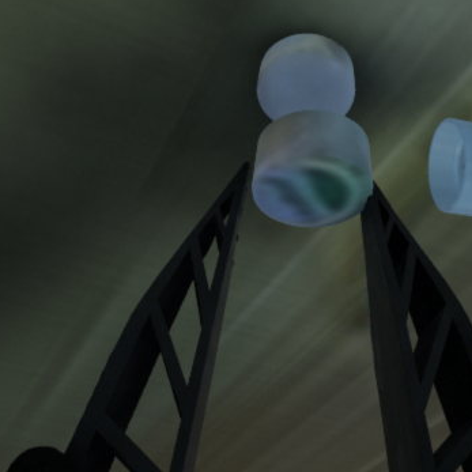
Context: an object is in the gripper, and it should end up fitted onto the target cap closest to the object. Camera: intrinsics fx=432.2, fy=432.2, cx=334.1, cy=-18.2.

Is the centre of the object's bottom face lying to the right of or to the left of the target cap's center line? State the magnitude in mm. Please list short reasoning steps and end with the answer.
Leading end at [313, 148], target cap at [306, 95]
Gap along the axis ≈ 23.4 mm
Pushed straight on, it lands at [314, 95]
Its miss has a component of 8.4 px to the right
Scale that way ≈ 2.91 px/mm
Offset = 8.4 / 2.91 = 2.9 mm
Answer: Right, 2.9 mm
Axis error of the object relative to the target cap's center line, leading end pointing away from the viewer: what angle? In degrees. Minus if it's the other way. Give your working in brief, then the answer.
If it were straight, the object would be seen about 46° from end-on
It's seen about 52° from end-on
Its rear end leans 52 - 46 = 6° away from the viewer, so its leading end points toward the viewer
Answer: -6
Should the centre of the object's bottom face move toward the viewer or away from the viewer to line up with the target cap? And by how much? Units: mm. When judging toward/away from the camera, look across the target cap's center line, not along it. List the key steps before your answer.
Leading end at [313, 148], target cap at [306, 95]
Gap along the axis ≈ 23.4 mm
Pushed straight on, it lands at [314, 95]
Its miss has a component of 0.4 px away from the viewer
Scale that way ≈ 2.31 px/mm
Offset = 0.4 / 2.31 = 0.2 mm
Answer: Toward, 0.2 mm
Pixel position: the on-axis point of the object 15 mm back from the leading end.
[312, 195]
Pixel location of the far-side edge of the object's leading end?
[312, 182]
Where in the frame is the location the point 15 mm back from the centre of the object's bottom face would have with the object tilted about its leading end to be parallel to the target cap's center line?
[312, 191]
